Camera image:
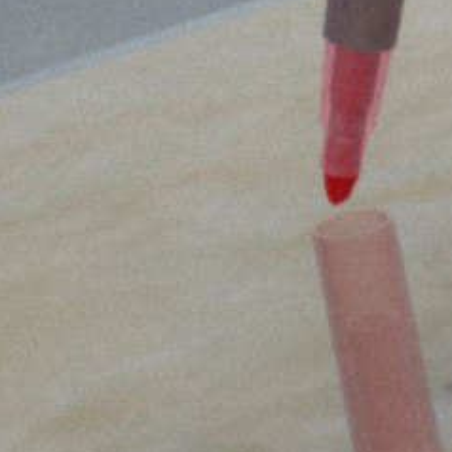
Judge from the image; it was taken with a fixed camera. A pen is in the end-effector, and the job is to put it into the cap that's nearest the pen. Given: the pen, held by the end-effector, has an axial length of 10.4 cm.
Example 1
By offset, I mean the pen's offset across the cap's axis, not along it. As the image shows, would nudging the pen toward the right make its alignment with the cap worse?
No
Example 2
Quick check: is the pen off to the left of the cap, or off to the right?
It's off to the left.
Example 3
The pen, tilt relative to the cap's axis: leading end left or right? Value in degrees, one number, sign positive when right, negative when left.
-18
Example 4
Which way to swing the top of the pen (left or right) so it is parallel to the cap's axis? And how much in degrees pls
Left, 18 deg
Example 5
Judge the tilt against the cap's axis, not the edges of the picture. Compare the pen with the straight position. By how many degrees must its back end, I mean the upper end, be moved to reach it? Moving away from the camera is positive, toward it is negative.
+4°
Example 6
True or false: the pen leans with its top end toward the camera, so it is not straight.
True
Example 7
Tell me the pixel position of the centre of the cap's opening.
(352, 223)
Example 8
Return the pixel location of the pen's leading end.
(335, 204)
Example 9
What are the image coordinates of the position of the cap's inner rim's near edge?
(354, 234)
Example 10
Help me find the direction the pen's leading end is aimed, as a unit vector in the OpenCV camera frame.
[-0.15, 0.92, 0.35]
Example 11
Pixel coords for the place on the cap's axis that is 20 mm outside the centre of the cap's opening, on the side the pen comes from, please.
(327, 97)
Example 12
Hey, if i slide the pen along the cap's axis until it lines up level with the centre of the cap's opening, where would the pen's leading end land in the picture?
(340, 227)
